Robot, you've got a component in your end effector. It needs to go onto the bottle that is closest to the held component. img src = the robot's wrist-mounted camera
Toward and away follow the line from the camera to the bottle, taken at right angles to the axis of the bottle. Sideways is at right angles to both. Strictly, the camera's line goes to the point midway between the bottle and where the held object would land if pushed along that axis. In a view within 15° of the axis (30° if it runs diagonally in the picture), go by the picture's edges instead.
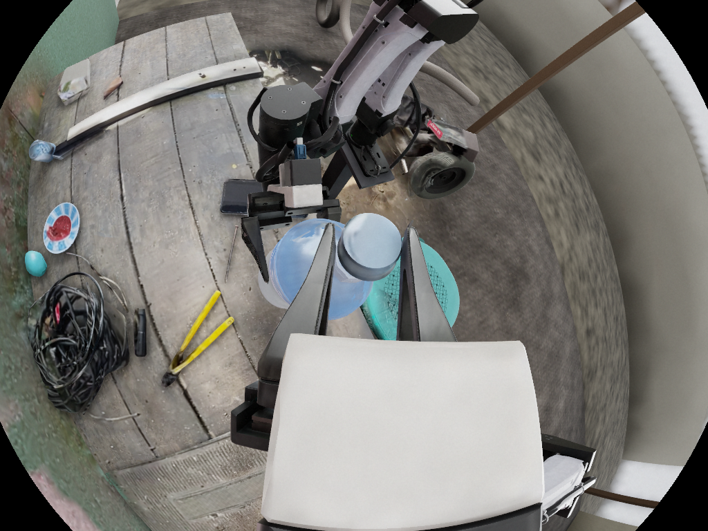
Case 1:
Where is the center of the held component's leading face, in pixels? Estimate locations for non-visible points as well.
(367, 252)
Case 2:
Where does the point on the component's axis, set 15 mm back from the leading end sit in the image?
(373, 242)
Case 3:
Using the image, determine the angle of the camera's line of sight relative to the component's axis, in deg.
21
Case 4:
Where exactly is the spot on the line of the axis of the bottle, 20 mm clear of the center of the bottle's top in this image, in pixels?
(371, 249)
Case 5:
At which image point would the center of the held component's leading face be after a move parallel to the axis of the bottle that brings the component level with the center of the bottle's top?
(358, 257)
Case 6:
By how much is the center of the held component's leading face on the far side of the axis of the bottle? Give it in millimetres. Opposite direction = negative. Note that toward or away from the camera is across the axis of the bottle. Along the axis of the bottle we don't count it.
0
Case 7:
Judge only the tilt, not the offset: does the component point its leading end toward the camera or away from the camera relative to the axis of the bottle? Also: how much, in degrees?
9 degrees away
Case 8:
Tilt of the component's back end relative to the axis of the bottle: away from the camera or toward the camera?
toward
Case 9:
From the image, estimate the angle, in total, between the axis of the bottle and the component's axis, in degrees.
13
